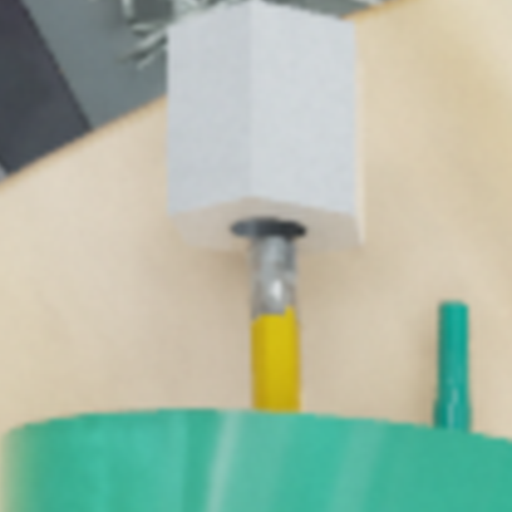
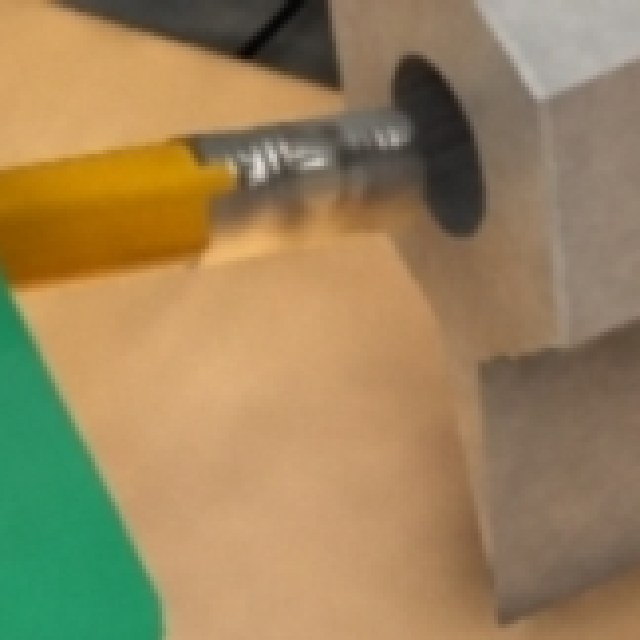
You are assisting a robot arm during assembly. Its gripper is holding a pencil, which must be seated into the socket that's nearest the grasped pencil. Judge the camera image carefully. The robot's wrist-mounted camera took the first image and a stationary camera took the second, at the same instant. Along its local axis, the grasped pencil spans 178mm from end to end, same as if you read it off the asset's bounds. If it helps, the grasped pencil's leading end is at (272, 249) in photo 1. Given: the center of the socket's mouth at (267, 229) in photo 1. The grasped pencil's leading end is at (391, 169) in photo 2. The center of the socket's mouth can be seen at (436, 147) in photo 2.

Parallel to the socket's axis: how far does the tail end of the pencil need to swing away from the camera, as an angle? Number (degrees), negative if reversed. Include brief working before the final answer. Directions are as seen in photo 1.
If it were straight, the pencil would be seen about 72° from end-on
It's seen about 56° from end-on
Its tail end leans 72 - 56 = 16° nearer to the camera, so its leading end points further from the camera
=> 16

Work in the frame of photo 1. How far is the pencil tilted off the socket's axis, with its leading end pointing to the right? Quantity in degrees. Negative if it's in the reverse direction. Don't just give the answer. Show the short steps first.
Leading end at (272, 249)
20 mm back along its center line: (276, 353)
If it were straight, that would be at (270, 365)
The difference has a component of 6.1 px to the right
At about 6.57 px/mm, that's 6.1 / 6.57 = 0.9 mm
Its tail end leans asin(0.9 / 20) = 3° that way, so its leading end points to the left
=> -3

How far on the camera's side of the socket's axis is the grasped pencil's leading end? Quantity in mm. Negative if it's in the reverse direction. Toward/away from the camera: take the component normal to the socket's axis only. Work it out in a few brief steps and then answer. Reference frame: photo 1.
Photo 1: leading end at (272, 249), socket at (267, 229)
Photo 2: leading end at (391, 169), socket at (436, 147)
Let g be the gap along the axis, d the offset away from photo 1's camera, and s the offset to the right in photo 1
s ≈ 0.7 mm
In photo 1 it looks 3.3 mm out along the axis: 0.95 g + 0.32 d = 3.3
In photo 2 it looks 0.2 mm across the axis (down is positive): 0.79 d + 0.61 s = 0.2
Solving: g = 3.6 mm, d = -0.3 mm
=> 0.3
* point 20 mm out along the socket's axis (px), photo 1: (265, 344)
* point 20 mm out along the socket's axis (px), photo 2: (155, 267)
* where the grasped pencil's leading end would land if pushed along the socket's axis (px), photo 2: (442, 148)
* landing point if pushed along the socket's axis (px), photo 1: (272, 229)

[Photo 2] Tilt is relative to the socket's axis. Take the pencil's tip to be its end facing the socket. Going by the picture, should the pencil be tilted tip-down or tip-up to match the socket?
tip-up
